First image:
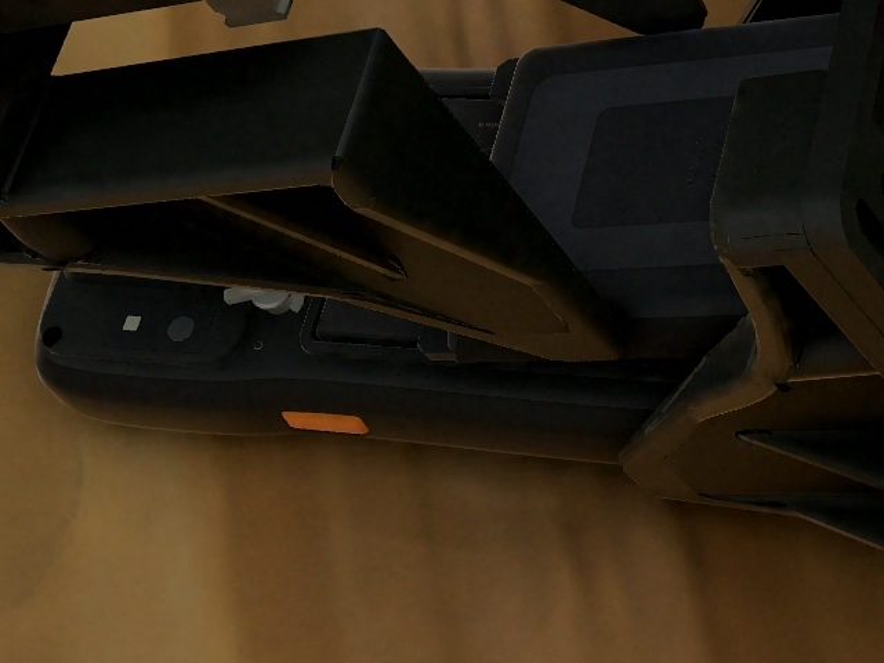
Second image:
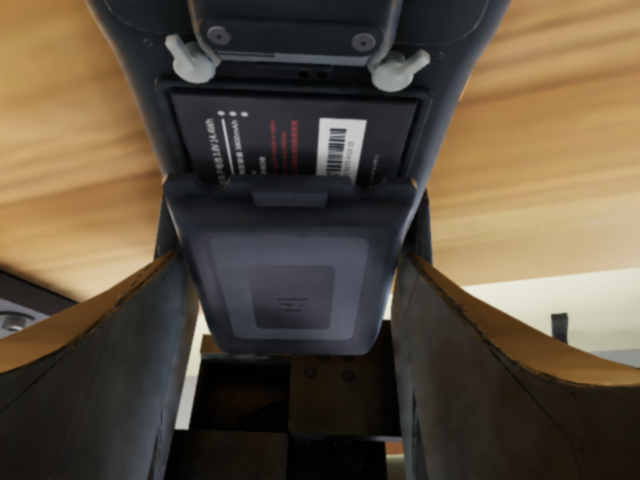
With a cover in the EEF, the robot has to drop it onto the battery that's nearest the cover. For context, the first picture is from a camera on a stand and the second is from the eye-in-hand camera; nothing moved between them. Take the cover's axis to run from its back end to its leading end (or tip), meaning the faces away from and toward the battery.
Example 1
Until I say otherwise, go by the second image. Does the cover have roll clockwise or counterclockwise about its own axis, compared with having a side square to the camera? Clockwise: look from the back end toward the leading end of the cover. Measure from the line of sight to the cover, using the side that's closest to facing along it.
Counterclockwise
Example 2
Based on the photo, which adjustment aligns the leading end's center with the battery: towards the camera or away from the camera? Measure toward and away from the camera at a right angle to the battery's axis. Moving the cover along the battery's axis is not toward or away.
Towards
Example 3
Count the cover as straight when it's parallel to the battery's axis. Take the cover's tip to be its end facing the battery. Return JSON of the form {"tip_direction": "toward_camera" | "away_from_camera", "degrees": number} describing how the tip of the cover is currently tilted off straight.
{"tip_direction": "away_from_camera", "degrees": 9}
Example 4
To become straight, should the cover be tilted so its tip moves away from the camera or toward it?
It should be tilted so its tip moves toward the camera.
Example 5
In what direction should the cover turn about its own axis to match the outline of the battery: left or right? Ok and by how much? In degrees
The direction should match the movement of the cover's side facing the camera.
Right, 1°
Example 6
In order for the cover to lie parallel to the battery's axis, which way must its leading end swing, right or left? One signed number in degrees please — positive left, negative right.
0
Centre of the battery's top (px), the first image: [552, 217]
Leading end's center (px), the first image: [717, 191]
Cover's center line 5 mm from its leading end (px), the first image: [706, 173]
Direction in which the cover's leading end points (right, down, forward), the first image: [0.44, 0.52, 0.73]
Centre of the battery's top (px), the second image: [295, 194]
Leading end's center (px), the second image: [293, 274]
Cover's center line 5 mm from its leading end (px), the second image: [292, 289]
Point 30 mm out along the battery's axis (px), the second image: [290, 305]
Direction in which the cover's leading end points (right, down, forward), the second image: [0.00, -0.82, 0.57]
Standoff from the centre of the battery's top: 10 mm
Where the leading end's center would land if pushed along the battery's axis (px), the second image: [294, 243]
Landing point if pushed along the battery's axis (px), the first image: [729, 228]
